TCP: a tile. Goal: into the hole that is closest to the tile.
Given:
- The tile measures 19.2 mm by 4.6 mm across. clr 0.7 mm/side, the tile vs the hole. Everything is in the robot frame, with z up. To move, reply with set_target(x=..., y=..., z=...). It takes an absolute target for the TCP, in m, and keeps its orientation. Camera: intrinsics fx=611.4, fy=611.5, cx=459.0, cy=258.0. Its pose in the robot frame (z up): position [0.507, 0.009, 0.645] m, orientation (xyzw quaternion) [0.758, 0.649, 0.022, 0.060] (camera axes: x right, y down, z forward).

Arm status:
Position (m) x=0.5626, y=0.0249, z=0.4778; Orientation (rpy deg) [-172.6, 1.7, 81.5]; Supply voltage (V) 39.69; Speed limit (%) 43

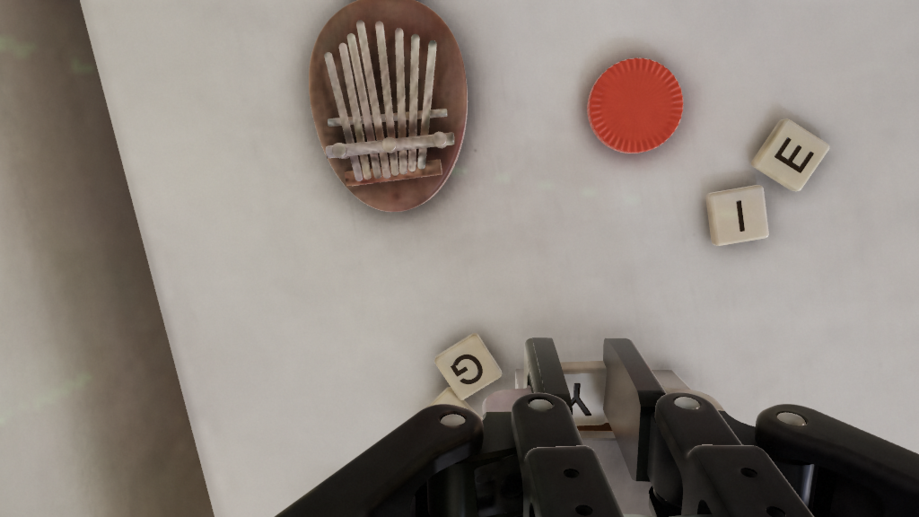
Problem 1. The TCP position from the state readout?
x=0.5626, y=0.0249, z=0.4778
